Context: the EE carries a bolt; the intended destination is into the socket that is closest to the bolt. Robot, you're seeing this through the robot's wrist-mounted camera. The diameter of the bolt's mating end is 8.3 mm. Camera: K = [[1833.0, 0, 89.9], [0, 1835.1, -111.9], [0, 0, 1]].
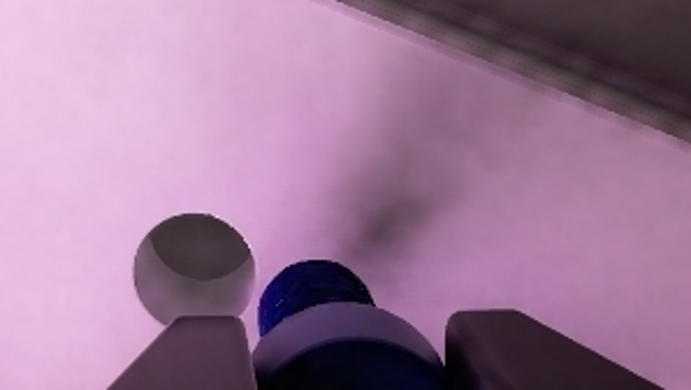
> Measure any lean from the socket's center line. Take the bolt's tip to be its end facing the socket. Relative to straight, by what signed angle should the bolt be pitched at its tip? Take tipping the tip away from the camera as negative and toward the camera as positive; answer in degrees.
+2°
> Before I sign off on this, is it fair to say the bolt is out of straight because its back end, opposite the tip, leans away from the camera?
No
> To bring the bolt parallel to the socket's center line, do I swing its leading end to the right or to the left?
Right
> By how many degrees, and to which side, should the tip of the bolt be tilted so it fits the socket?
3° to the right
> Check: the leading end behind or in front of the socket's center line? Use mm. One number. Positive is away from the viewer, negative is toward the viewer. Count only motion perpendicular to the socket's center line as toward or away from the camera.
0.4
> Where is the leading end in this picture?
(315,315)
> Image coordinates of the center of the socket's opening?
(194,273)
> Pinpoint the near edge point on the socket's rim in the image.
(197,213)
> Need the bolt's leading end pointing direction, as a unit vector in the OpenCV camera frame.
[0.05, -0.03, 1.00]
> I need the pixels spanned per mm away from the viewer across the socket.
13.2
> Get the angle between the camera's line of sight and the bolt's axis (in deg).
15°
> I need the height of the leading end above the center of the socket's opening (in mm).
6.7 mm
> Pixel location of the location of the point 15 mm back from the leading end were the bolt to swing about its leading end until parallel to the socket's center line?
(320,387)
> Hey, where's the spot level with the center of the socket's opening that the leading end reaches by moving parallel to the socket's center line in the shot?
(314,288)
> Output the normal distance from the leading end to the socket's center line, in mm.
8.9 mm
